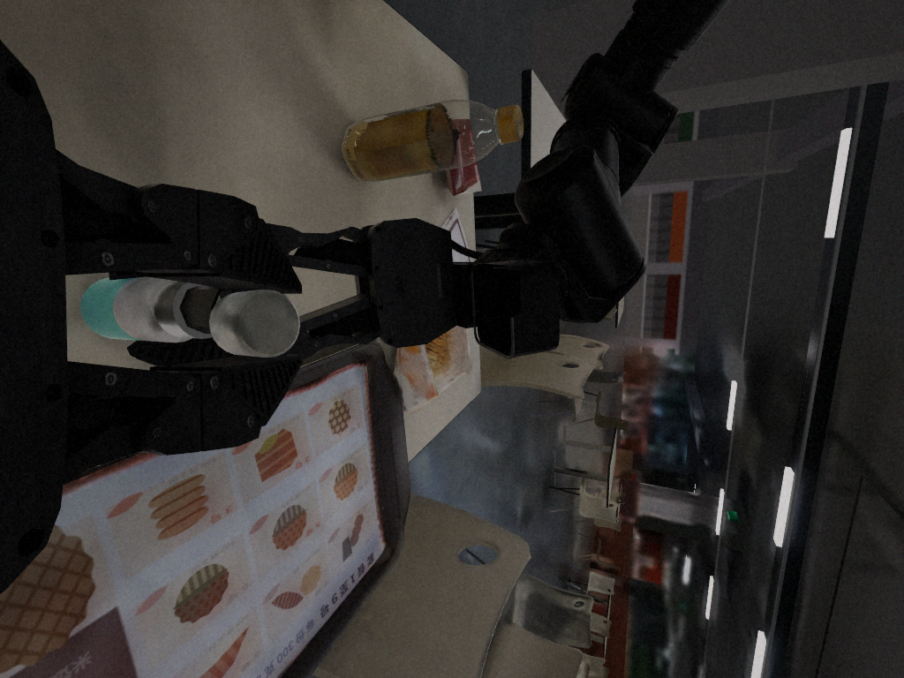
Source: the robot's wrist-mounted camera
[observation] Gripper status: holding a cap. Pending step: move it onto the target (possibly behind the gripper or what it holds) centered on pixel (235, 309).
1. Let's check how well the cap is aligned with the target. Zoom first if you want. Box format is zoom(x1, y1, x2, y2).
zoom(160, 260, 290, 390)
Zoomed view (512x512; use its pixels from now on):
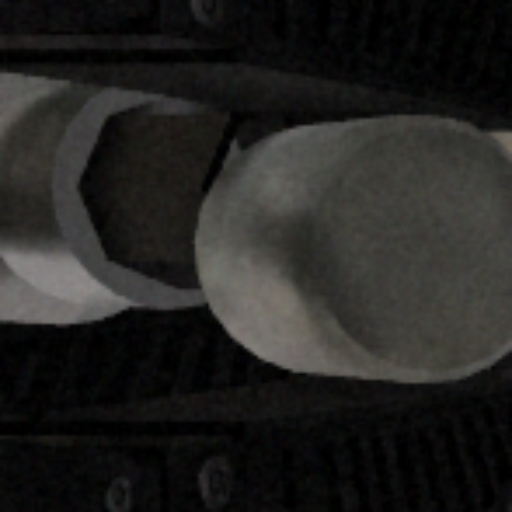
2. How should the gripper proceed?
Swing the cap's tail end 13° away from the camera, pivoting on its leading end. Shift the cap 7.1 mm up in the image. Then slide it straight on.
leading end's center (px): [329, 250]
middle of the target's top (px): [299, 191]
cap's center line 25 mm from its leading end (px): [434, 249]
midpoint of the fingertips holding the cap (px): [453, 250]
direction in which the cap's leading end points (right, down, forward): [-0.78, -0.02, 0.62]
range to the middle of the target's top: 22.6 cm
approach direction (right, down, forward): [-0.91, -0.03, 0.42]
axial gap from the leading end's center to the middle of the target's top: 5.2 mm
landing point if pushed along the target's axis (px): [300, 249]
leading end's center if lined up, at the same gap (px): [328, 192]
